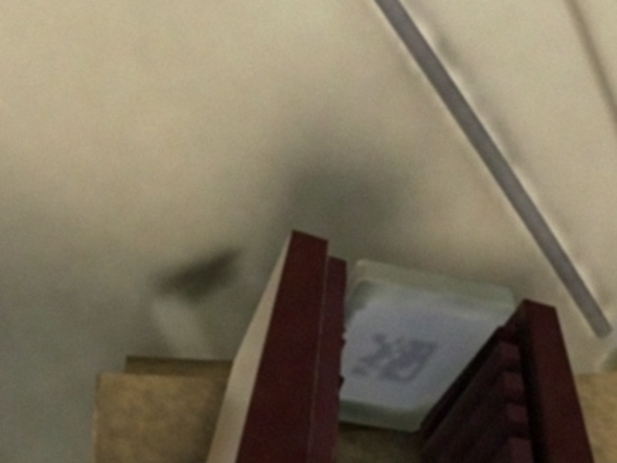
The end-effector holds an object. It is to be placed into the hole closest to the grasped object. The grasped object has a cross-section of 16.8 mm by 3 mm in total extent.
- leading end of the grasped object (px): (349, 413)
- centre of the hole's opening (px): (348, 417)
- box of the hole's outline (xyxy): [274, 403, 421, 430]
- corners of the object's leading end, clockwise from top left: (281, 391), (414, 413), (416, 434), (280, 412)
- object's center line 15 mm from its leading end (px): (398, 344)
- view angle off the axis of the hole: 30°
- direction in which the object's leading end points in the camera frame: [-0.36, 0.75, 0.56]
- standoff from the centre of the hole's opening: 2.1 mm
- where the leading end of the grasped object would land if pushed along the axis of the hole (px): (346, 421)
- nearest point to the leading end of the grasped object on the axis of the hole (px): (350, 409)
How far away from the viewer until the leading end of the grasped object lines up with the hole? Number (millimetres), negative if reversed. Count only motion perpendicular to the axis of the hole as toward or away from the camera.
0.6
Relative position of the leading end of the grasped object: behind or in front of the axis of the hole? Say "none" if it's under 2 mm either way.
none
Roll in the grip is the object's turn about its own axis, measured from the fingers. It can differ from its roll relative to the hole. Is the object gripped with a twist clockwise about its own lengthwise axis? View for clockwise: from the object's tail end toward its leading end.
no
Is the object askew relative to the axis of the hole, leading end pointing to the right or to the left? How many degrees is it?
10° left
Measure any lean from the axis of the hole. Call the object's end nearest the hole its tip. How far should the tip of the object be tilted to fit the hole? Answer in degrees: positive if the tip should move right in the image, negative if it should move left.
+10°
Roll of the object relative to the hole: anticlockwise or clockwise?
clockwise
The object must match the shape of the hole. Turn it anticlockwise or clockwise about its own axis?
anticlockwise
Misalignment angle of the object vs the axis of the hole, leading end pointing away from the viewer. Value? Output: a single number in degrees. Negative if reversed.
-5
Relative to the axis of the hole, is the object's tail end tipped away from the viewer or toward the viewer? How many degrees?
5° away
